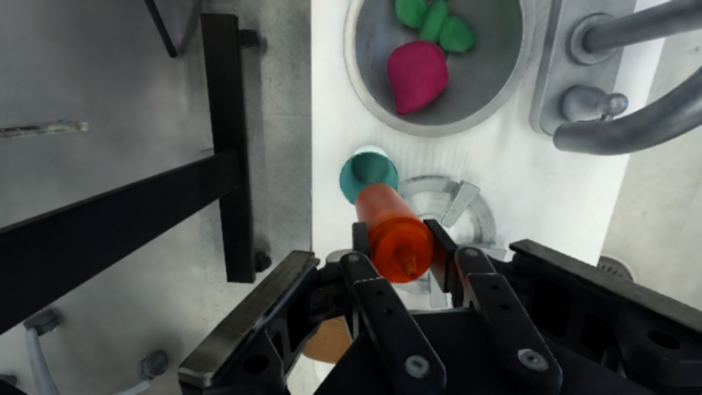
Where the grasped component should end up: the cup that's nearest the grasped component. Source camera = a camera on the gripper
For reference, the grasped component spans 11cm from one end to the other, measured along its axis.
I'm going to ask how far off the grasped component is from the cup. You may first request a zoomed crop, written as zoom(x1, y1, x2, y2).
zoom(310, 130, 500, 320)
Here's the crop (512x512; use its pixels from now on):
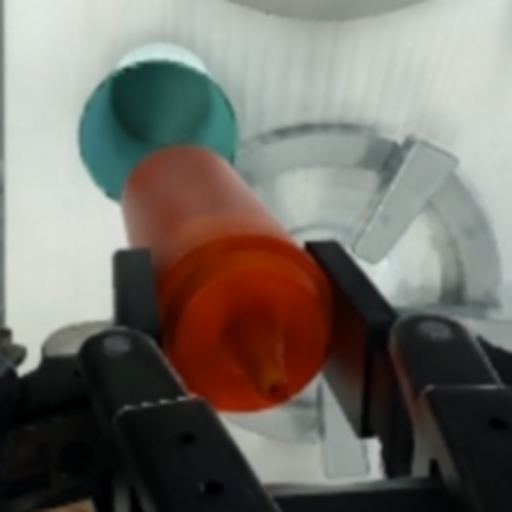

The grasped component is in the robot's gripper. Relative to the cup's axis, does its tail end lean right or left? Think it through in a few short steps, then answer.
Leading end at (181, 202)
50 mm back along its center line: (211, 263)
If it were straight, that would be at (184, 274)
The difference has a component of 27.0 px right
At about 4.58 px/mm, that's 27.0 / 4.58 = 5.9 mm
Its tail end leans asin(5.9 / 50) = 7° that way, so its leading end points left
=> Right

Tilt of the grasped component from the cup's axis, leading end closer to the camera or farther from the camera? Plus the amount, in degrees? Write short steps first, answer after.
If it were straight, the grasped component would be seen about 19° from end-on
It's seen about 17° from end-on
Its tail end leans 19 - 17 = 2° closer to the camera, so its leading end points farther from the camera
=> 2 deg farther

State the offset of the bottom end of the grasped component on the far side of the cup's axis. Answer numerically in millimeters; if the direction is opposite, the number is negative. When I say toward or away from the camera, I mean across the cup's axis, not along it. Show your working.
Leading end at (181, 202), cup at (157, 139)
Gap along the axis ≈ 18.9 mm
Pushed straight in, it lands at (180, 182)
Its miss has a component of 43.3 px farther from the camera
Scale that way ≈ 3.23 px/mm
Offset = 43.3 / 3.23 = 13.4 mm
=> 13.4

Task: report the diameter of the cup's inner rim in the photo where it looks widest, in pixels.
152

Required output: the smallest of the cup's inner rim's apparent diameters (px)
147

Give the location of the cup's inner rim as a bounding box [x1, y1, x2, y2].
[82, 63, 234, 210]

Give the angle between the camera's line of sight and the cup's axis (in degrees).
14

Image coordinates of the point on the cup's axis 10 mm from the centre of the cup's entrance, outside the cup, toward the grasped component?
(157, 148)

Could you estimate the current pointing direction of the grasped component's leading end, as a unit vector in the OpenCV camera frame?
[-0.05, -0.24, 0.97]

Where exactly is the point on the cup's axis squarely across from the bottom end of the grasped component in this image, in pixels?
(156, 156)
